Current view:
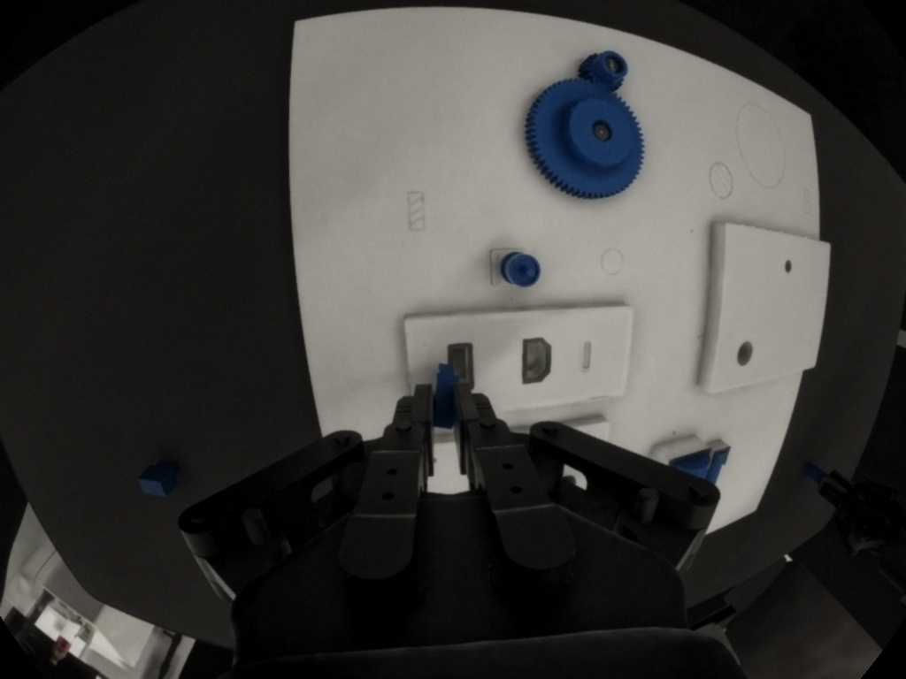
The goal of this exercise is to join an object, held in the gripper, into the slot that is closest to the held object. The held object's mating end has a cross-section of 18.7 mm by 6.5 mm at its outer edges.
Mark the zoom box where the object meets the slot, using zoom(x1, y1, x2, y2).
zoom(380, 320, 490, 430)
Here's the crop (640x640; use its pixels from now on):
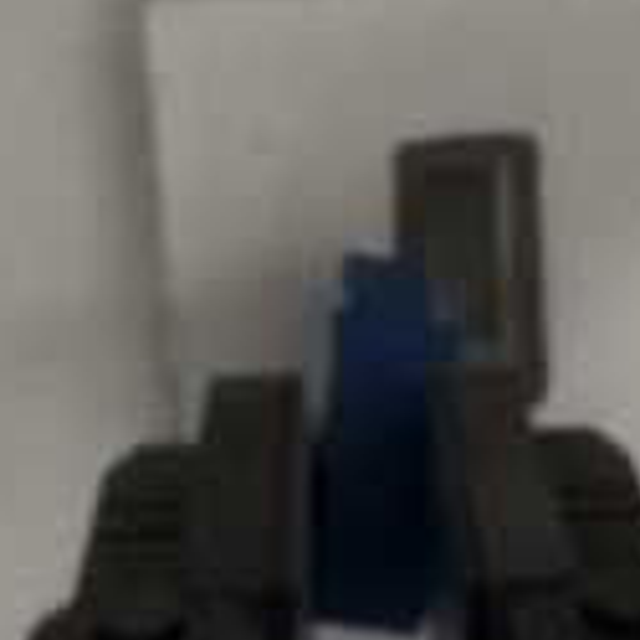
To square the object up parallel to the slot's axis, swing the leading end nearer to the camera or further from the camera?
further
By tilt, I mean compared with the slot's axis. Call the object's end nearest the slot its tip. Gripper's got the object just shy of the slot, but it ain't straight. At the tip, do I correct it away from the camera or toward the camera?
Away
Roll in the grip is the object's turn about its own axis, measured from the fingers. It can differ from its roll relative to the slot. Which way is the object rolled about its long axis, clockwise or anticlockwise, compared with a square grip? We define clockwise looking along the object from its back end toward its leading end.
clockwise
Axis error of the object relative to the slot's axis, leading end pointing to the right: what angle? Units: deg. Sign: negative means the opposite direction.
6
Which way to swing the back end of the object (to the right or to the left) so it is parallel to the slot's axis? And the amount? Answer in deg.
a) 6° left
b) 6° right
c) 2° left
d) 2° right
b
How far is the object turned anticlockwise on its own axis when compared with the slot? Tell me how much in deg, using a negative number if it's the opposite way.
-14
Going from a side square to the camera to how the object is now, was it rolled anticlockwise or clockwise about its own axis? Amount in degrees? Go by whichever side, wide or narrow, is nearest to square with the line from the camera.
clockwise, 14°
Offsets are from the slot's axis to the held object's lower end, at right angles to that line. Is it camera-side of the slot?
No.
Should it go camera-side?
Yes.
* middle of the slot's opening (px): (470, 278)
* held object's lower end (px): (360, 352)
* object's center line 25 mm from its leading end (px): (371, 567)
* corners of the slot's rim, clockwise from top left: (419, 167), (512, 160), (519, 385), (429, 393)
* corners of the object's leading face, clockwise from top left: (344, 250), (426, 263), (375, 448), (298, 437)
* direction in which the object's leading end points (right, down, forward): [-0.06, -0.50, 0.86]
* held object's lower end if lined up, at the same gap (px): (478, 300)
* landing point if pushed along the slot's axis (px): (355, 329)
